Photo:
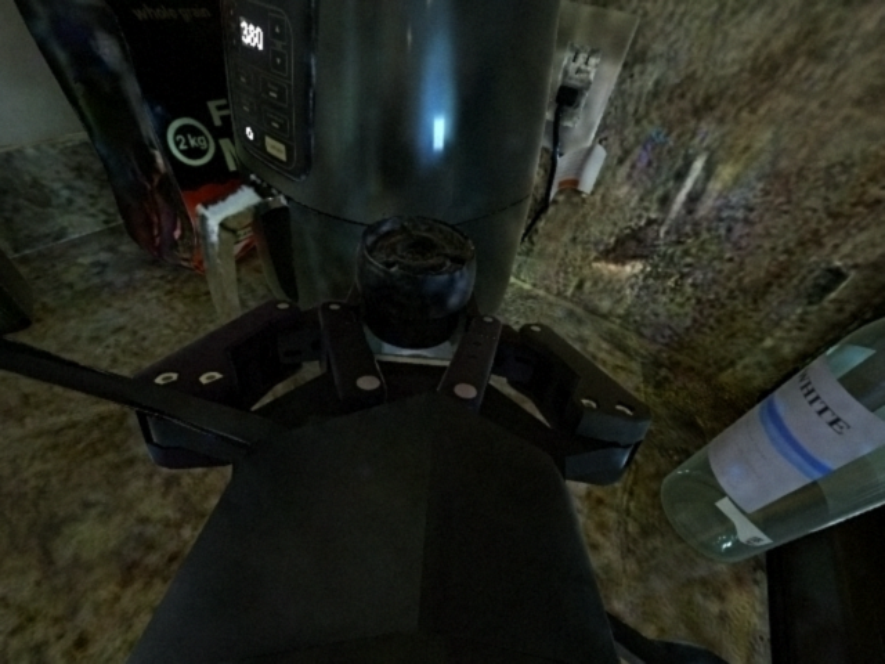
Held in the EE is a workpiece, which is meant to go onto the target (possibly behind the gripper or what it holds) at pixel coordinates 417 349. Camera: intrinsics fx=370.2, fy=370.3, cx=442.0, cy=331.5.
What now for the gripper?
Shift the workpiece 5.2 mm to the right and 5.8 mm away from the viewer. Then guide it straight on.
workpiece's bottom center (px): [412, 316]
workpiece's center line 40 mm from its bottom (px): [419, 247]
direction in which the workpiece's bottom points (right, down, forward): [-0.13, 0.71, 0.69]
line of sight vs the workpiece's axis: 48 deg
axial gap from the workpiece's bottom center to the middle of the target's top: 29.9 mm
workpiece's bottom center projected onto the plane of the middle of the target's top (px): [407, 356]
